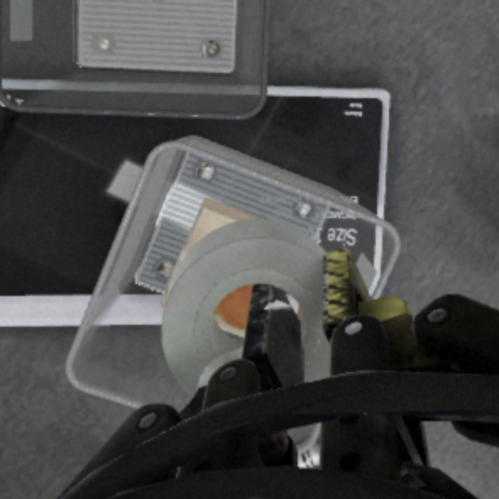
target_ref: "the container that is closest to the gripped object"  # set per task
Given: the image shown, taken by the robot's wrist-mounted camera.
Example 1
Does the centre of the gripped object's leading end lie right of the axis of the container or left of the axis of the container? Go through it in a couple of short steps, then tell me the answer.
Leading end at (255, 302), container at (235, 306)
Gap along the axis ≈ 32.7 mm
Pushed straight in, it lands at (252, 263)
Its miss has a component of 18.8 px right
Scale that way ≈ 2.74 px/mm
Offset = 18.8 / 2.74 = 6.9 mm
=> right
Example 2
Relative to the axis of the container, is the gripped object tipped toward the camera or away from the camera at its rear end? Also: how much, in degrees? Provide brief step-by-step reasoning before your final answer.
If it were straight, the gripped object would be seen about 25° from end-on
It's seen about 23° from end-on
Its rear end leans 25 - 23 = 2° toward the camera, so its leading end points away from the camera
=> toward, 2°
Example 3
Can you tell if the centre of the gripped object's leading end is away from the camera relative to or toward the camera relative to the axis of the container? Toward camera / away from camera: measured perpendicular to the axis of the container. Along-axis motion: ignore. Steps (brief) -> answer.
Leading end at (255, 302), container at (235, 306)
Gap along the axis ≈ 32.7 mm
Pushed straight in, it lands at (252, 263)
Its miss has a component of 42.3 px toward the camera
Scale that way ≈ 2.6 px/mm
Offset = 42.3 / 2.6 = 16.3 mm
=> toward
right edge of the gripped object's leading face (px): (341, 296)
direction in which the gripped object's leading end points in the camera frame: [-0.09, -0.10, 0.99]
